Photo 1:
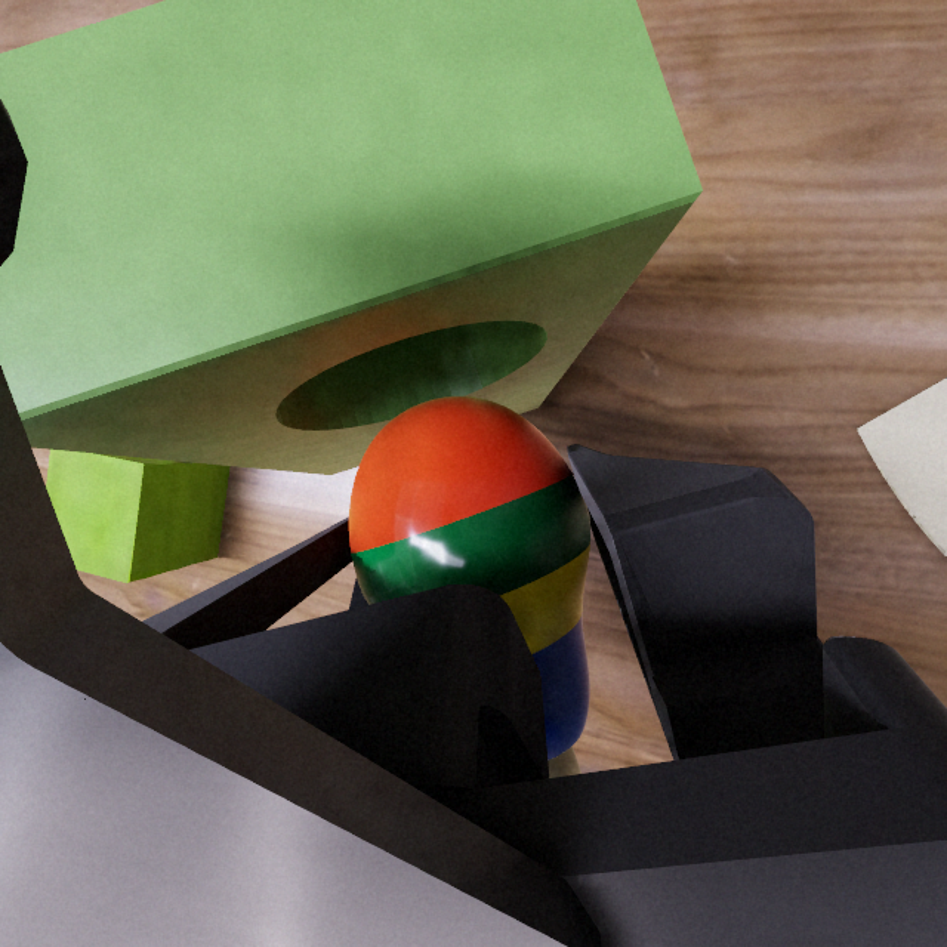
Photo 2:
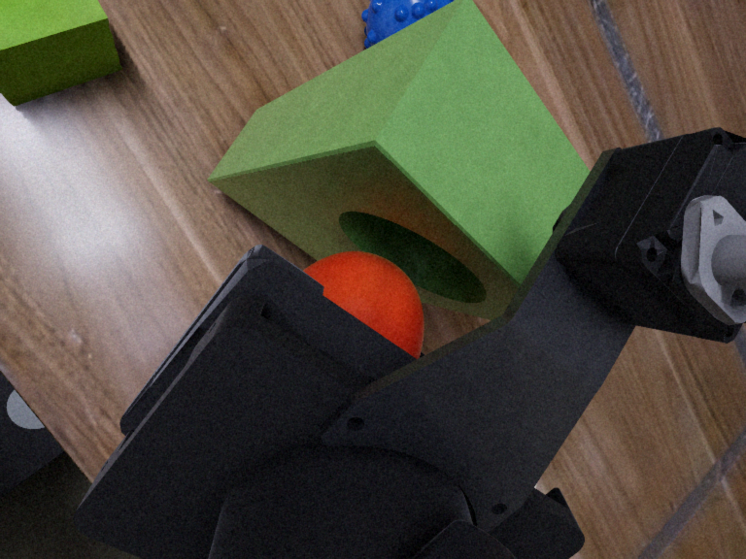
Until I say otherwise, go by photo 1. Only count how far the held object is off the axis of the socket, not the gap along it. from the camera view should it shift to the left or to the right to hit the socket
to the left
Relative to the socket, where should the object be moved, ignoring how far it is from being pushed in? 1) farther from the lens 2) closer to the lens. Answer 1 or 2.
2
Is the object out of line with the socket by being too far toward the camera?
No
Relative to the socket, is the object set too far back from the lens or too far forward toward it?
Too far back from the lens, 13 mm.
